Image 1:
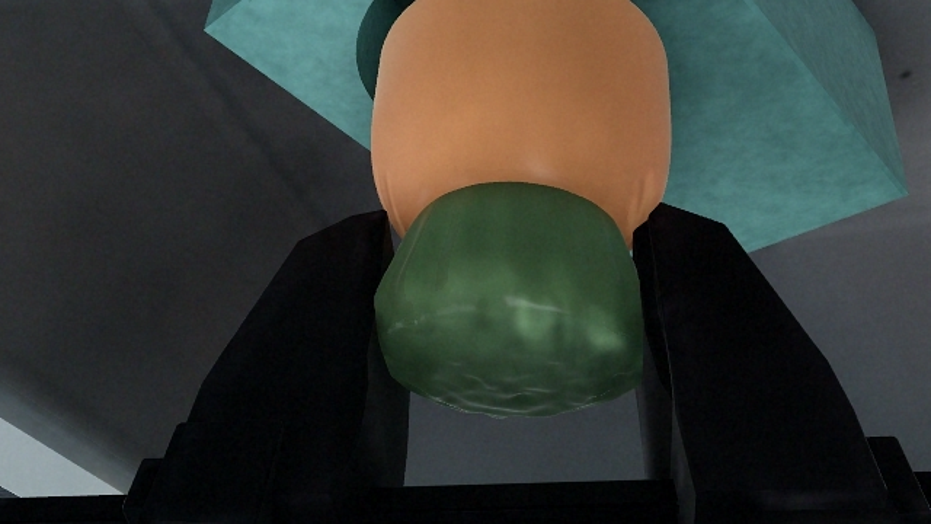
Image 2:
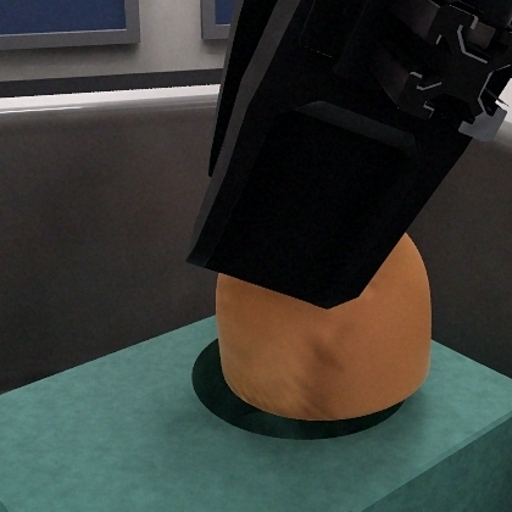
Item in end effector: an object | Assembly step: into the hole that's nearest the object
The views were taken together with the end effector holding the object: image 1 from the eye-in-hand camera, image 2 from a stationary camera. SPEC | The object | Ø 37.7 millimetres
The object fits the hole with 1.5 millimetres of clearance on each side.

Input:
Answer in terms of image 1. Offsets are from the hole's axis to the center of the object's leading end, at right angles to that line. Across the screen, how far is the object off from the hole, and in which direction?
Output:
2.9 mm to the right
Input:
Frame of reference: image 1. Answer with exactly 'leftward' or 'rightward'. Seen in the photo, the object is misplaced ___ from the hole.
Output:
rightward
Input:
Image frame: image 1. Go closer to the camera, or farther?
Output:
Farther.
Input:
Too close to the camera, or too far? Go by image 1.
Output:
Too close.
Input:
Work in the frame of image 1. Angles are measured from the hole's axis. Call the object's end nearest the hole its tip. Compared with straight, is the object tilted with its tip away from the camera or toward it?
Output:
It's tilted with its tip toward the camera.
